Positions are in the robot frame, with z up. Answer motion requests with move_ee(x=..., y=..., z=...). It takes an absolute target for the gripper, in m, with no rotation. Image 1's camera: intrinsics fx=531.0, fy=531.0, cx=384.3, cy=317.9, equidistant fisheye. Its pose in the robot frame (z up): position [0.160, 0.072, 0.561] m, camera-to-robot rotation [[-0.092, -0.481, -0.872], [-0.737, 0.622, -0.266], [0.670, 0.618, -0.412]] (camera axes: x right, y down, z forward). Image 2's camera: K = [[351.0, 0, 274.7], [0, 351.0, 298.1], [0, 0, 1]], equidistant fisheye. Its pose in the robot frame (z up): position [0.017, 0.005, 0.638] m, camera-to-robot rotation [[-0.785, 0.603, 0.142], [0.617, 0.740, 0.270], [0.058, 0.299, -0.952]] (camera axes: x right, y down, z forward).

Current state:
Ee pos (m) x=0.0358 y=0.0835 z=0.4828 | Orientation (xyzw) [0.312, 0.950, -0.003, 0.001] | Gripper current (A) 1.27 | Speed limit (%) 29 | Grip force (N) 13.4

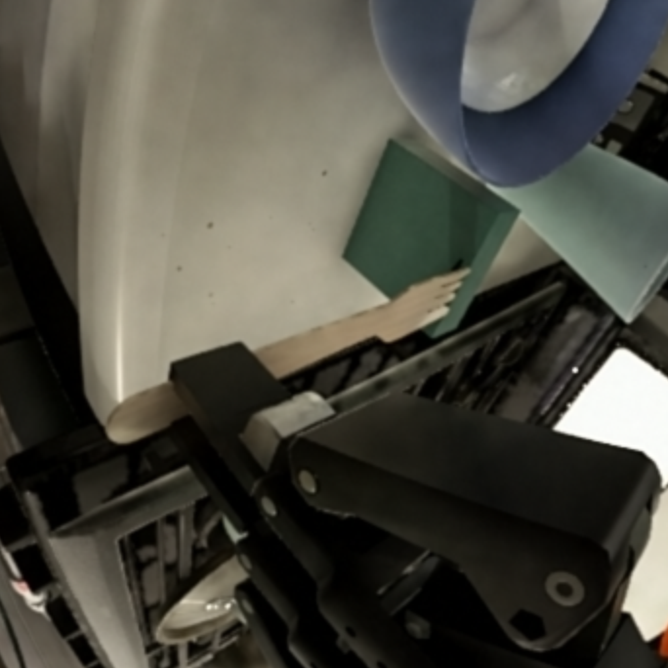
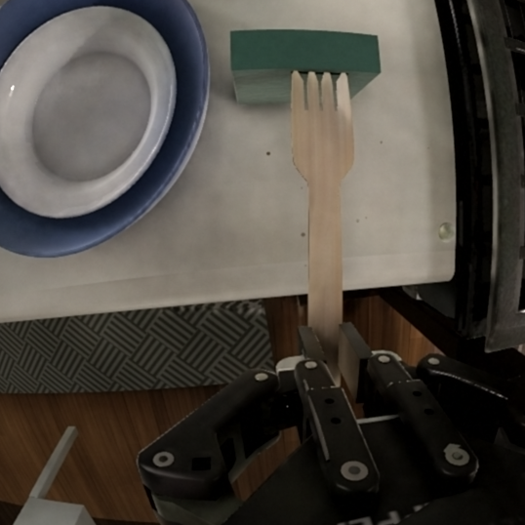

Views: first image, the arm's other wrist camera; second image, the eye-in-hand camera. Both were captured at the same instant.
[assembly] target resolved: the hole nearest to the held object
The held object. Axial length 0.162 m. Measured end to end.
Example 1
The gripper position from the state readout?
x=0.0358 y=0.0835 z=0.4828
